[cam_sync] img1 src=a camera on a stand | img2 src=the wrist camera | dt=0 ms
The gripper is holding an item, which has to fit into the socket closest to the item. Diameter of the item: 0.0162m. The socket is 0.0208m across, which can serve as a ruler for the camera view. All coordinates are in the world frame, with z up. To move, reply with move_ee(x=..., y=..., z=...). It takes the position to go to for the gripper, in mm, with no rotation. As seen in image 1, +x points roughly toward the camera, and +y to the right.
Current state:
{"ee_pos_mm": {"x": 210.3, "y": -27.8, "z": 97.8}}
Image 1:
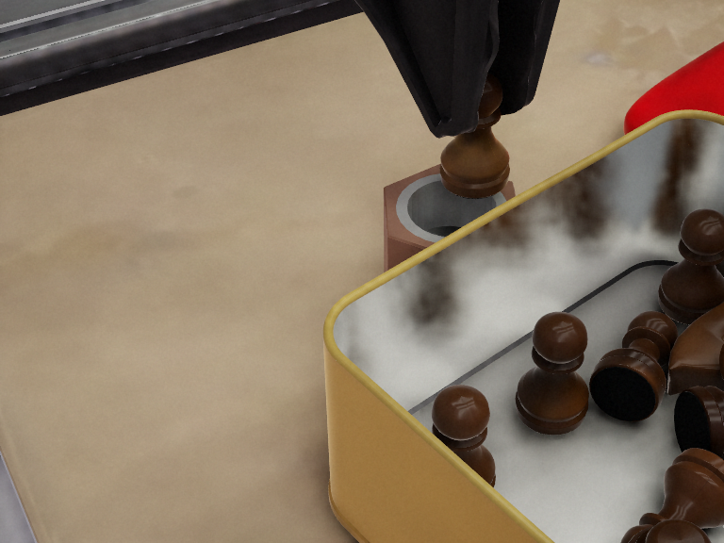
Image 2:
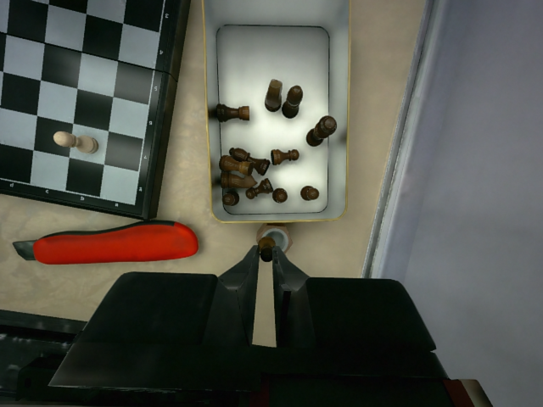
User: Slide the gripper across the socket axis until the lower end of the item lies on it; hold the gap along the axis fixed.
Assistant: move_ee(x=215.3, y=-33.4, z=97.8)
